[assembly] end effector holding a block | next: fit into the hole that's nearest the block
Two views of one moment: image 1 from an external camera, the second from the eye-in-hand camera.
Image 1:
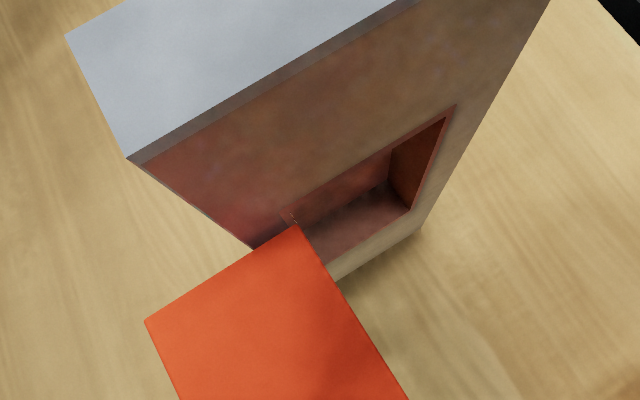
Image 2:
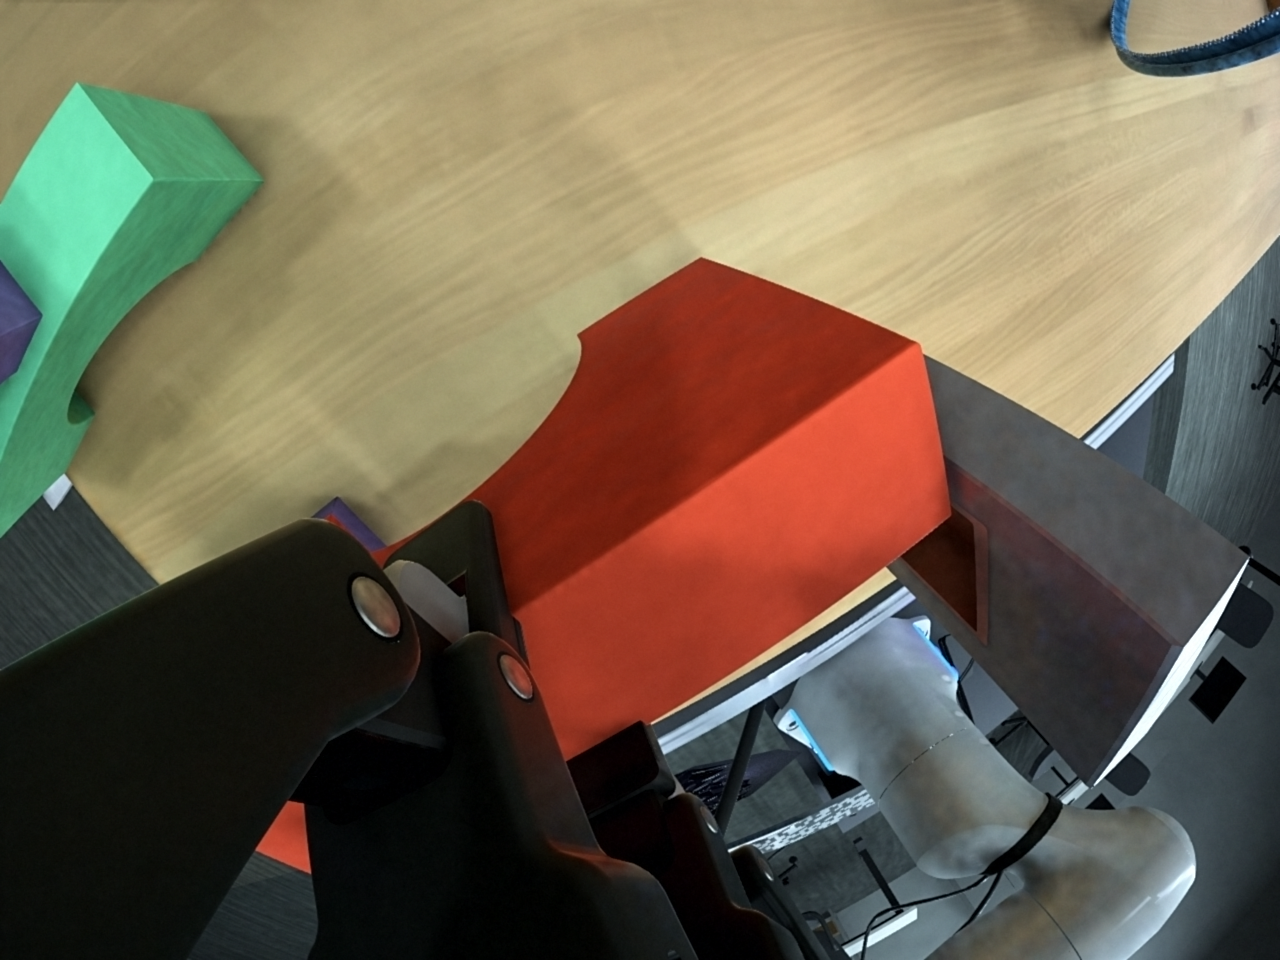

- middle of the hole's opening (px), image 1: x=367, y=211
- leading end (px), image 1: x=261, y=289
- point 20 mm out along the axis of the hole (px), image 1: x=408, y=271
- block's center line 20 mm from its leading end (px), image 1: x=297, y=352
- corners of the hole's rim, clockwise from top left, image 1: x=289, y=211, x=446, y=115, x=409, y=210, x=322, y=265
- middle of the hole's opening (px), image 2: x=869, y=490
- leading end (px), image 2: x=812, y=361
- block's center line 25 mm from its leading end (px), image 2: x=710, y=428
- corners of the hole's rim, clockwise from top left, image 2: x=769, y=372, x=973, y=523, x=976, y=632, x=809, y=471
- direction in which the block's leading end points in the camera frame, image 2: [0.83, -0.55, -0.01]
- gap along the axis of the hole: 2 mm
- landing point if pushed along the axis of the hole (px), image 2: x=820, y=356
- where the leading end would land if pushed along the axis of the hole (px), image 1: x=257, y=282

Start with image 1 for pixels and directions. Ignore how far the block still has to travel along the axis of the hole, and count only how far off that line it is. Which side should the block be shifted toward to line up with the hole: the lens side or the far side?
the lens side

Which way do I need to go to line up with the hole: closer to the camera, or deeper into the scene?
Closer to the camera.

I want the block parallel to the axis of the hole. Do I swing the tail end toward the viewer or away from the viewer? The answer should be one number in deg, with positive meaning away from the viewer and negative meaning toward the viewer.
+1

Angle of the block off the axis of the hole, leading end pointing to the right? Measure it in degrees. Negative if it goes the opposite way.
-1

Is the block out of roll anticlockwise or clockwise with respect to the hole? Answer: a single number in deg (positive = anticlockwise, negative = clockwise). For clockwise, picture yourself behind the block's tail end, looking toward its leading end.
0

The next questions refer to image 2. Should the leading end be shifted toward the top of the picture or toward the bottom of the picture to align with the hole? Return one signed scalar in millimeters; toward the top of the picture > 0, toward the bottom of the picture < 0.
-30

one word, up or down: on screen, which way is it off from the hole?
up
